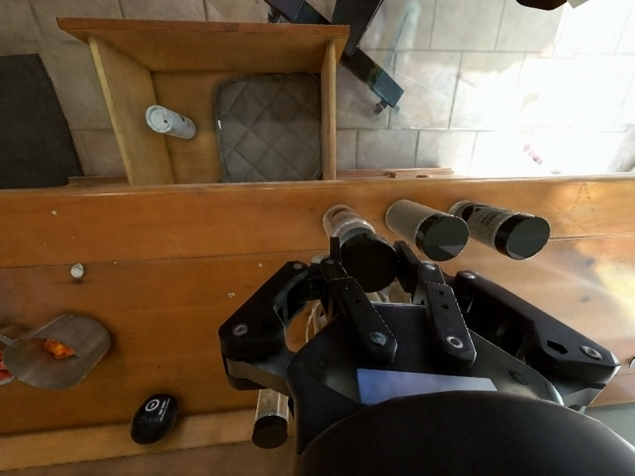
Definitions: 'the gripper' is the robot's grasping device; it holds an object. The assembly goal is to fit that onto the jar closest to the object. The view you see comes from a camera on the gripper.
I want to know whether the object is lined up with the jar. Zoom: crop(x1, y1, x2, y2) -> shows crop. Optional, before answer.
crop(300, 180, 420, 300)
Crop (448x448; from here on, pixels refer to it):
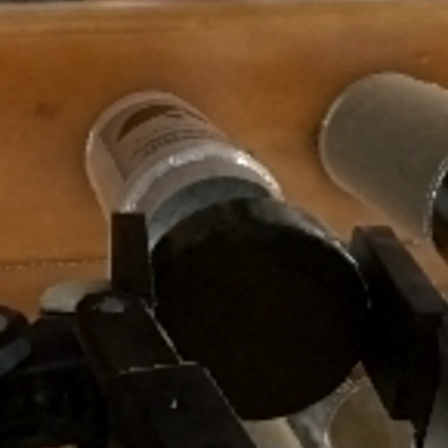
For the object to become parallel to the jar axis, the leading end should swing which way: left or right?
left
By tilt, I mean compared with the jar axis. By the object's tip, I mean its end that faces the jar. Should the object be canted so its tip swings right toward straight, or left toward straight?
Left
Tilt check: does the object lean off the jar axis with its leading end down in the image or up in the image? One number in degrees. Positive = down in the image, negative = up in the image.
-4
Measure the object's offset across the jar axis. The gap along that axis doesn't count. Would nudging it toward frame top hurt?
Yes
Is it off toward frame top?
Yes
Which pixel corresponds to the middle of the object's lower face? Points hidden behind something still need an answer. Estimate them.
[244, 296]
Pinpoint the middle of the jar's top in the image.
[217, 252]
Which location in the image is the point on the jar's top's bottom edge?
[212, 328]
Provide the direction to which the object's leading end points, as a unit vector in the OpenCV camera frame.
[0.05, -0.40, 0.91]
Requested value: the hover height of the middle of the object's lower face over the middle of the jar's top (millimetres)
27.5 mm
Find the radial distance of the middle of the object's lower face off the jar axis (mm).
2.6 mm
